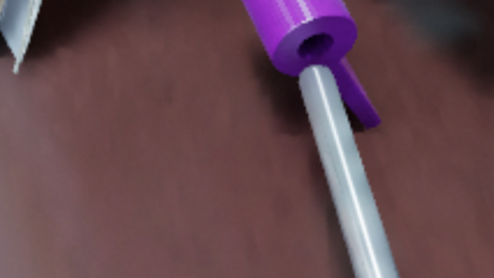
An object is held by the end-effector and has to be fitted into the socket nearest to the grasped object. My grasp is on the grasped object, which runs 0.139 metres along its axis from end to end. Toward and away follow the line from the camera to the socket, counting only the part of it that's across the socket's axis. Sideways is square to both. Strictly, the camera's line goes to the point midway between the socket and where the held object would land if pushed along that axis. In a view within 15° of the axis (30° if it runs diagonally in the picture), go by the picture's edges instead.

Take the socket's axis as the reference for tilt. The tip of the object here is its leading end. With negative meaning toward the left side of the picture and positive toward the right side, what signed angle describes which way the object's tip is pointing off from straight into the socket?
+7°

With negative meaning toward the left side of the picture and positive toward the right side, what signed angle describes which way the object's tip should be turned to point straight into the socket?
-7°

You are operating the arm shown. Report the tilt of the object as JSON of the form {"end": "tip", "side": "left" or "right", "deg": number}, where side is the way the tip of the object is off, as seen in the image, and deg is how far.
{"end": "tip", "side": "right", "deg": 7}

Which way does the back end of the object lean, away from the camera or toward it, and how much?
Toward the camera, 11 degrees.

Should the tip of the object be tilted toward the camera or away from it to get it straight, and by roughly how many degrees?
Toward the camera, 11°

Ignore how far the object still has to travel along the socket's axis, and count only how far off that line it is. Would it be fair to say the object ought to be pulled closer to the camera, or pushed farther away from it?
pulled

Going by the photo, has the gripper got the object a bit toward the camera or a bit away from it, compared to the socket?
A bit away from the camera, 5 mm.

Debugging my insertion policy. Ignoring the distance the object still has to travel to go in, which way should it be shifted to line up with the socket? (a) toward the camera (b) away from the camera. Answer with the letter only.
a

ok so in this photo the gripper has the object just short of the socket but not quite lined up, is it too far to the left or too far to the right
too far to the left
